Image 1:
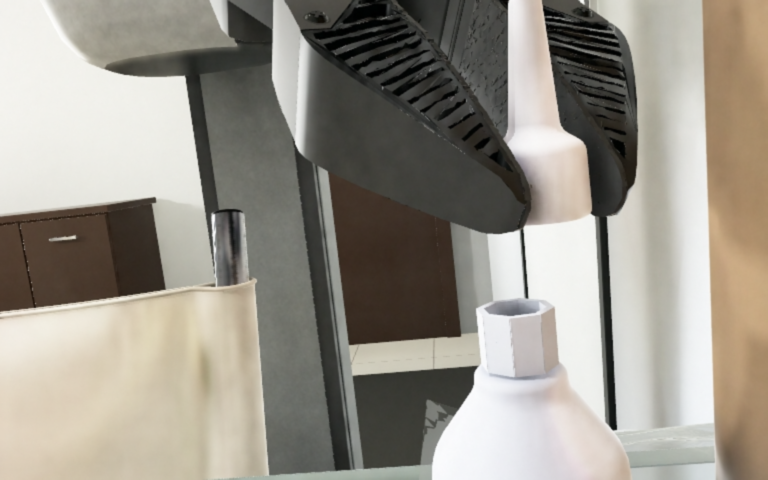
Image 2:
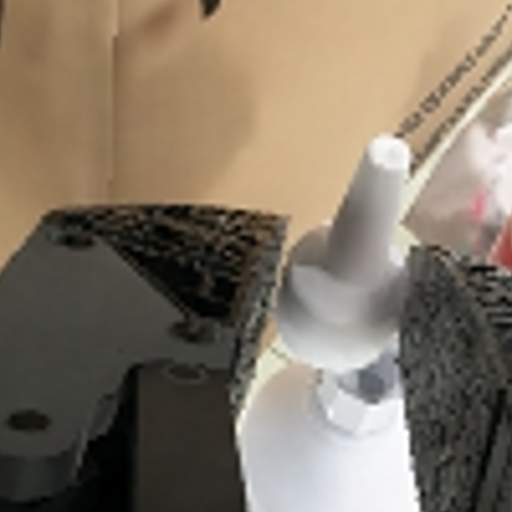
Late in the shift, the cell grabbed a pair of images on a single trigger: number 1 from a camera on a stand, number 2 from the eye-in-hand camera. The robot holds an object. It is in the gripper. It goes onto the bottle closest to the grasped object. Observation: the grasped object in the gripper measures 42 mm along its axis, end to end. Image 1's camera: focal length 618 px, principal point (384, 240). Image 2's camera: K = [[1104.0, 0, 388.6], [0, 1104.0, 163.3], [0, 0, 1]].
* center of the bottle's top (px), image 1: (514, 307)
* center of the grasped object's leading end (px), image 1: (540, 219)
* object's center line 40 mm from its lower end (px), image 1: (525, 8)
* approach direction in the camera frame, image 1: [0.11, 0.99, 0.13]
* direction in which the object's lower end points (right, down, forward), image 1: [0.11, 0.98, 0.14]
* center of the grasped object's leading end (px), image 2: (333, 319)
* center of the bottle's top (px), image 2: (370, 365)
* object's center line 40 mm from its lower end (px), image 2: (386, 160)
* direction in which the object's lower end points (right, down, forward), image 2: [-0.21, 0.62, 0.75]
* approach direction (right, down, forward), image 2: [-0.21, 0.62, 0.76]
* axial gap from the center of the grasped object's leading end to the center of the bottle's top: 15.8 mm
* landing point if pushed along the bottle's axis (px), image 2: (317, 367)
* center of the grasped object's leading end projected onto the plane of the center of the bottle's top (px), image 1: (546, 297)
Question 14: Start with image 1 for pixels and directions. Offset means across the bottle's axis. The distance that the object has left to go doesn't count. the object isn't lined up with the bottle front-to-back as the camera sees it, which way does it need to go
forward, toward the camera
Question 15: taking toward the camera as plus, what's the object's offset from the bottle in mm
-6.9 mm
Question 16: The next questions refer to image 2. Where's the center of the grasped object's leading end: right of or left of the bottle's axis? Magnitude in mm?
left, 8.4 mm
